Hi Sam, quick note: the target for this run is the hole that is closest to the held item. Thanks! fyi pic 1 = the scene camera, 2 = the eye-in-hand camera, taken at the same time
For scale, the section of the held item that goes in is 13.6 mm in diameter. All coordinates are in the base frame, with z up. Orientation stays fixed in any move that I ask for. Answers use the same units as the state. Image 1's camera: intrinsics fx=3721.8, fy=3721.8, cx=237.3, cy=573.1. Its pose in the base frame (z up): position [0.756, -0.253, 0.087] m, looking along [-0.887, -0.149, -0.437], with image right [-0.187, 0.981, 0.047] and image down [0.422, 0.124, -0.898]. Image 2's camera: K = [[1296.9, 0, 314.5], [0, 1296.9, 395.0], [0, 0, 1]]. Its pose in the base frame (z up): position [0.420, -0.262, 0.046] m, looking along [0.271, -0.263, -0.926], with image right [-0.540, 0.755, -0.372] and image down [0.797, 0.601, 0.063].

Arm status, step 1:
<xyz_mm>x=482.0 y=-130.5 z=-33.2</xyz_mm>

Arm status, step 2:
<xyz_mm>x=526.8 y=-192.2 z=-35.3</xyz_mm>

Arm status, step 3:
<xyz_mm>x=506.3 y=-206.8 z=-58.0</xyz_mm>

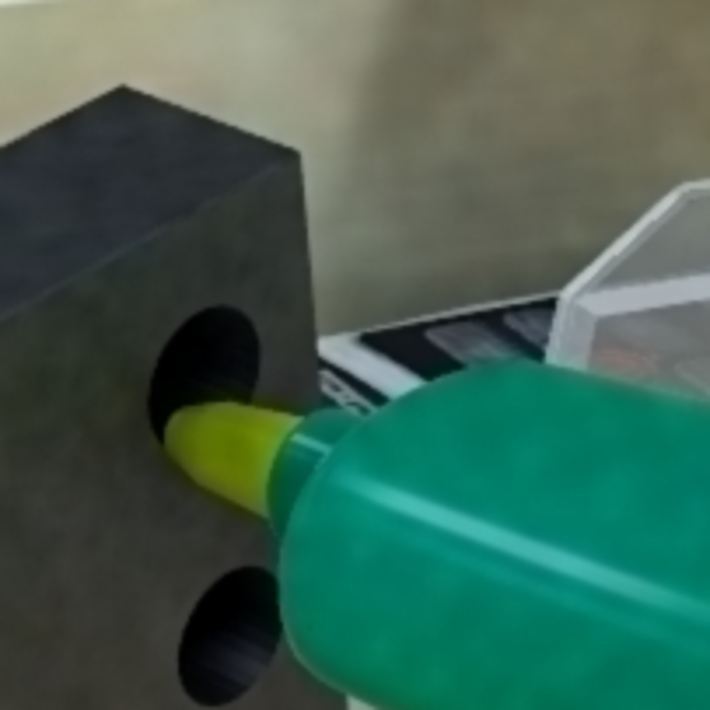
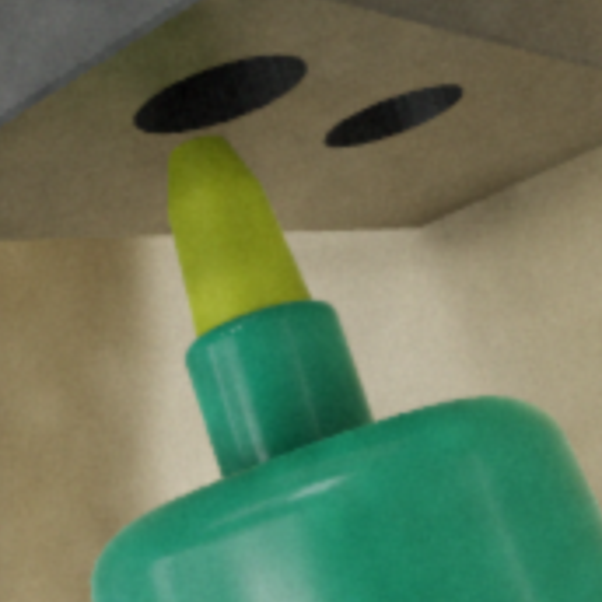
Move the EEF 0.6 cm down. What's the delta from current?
x=0.0 y=0.0 z=-6.0
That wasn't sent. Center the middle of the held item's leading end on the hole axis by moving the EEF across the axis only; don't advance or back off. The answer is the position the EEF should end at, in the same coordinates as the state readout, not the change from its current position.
x=502.2 y=-204.0 z=-54.7
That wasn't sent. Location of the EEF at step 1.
x=482.0 y=-130.5 z=-33.2
